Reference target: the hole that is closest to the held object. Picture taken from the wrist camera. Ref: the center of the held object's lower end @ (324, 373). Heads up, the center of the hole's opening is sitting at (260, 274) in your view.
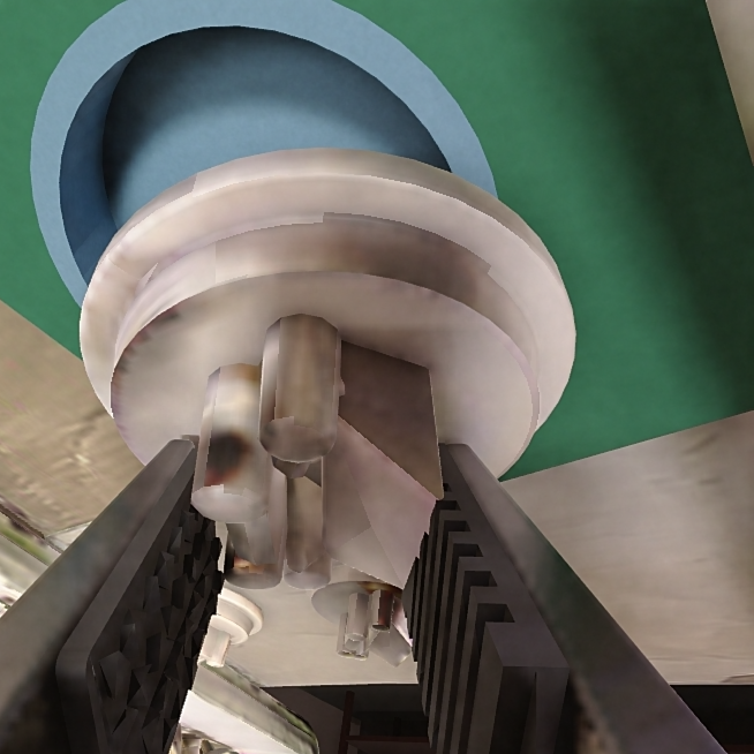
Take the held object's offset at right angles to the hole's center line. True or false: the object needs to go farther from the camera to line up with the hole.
True

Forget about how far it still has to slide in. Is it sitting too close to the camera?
Yes

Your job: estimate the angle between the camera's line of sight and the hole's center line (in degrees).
37

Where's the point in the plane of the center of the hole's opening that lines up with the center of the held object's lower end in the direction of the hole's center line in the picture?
(346, 283)

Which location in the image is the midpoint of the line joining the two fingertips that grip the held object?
(317, 523)

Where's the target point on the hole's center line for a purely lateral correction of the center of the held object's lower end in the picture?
(223, 361)

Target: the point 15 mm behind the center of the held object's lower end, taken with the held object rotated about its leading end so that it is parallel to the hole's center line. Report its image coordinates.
(305, 450)

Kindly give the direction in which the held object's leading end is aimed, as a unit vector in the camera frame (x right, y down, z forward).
[0.04, -0.83, 0.56]

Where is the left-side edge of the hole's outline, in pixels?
(59, 200)

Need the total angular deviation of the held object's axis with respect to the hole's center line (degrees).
10
